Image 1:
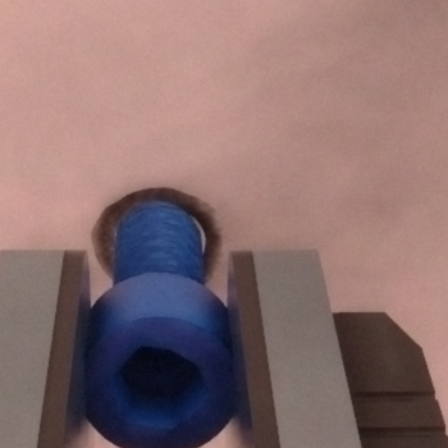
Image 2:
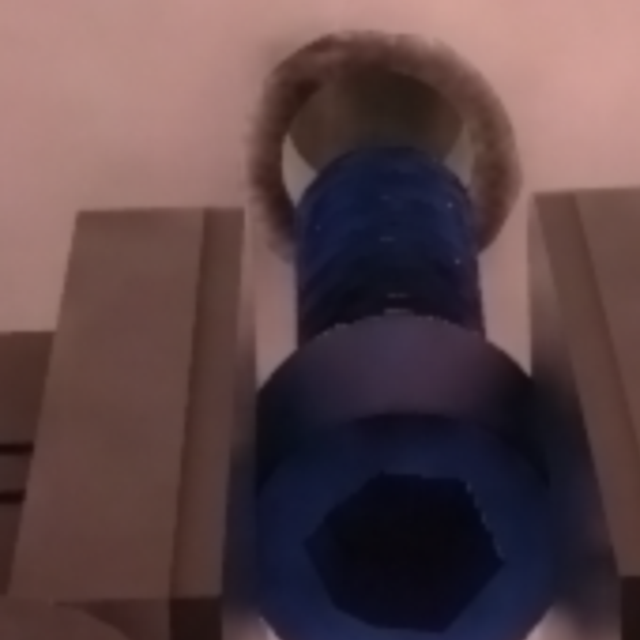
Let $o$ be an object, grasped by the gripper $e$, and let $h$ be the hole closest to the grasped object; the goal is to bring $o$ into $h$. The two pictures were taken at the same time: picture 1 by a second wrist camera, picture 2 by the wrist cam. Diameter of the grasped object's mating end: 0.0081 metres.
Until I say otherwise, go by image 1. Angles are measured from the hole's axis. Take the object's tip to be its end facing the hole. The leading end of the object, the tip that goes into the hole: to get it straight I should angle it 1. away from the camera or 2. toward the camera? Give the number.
2
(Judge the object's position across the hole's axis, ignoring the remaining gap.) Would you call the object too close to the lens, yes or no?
Yes
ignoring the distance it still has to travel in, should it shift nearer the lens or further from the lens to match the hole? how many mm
further from the lens, 2 mm
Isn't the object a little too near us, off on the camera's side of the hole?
Yes
